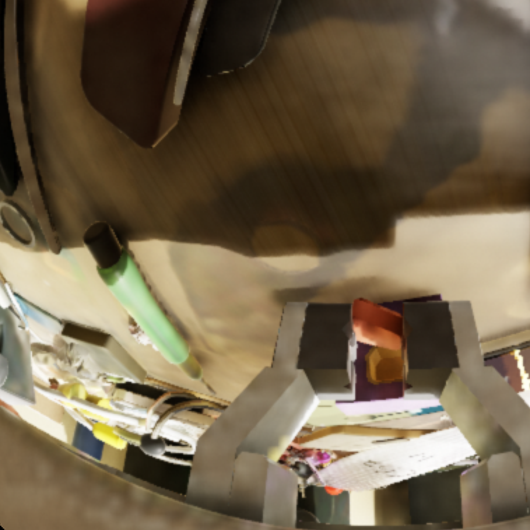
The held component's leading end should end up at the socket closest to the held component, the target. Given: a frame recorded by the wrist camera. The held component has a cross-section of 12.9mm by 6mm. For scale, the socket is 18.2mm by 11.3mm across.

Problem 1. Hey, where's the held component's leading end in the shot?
(379, 337)
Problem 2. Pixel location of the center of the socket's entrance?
(400, 361)
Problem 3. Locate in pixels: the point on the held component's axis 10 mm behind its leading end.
(376, 319)
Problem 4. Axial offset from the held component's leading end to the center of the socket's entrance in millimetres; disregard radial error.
16.9 mm
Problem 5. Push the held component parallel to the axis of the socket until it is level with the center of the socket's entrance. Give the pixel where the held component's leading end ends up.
(390, 363)
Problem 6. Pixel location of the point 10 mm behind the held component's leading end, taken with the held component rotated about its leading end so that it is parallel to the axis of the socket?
(371, 317)
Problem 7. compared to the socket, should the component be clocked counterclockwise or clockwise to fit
counterclockwise
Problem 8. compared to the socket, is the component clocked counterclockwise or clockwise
clockwise
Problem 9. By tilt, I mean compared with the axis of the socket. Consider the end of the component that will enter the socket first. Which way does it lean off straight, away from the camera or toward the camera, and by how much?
Away from the camera, 5°
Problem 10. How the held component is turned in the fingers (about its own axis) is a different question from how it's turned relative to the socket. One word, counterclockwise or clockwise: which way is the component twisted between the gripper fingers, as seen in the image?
clockwise
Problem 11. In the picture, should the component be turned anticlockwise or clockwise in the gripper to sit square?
anticlockwise
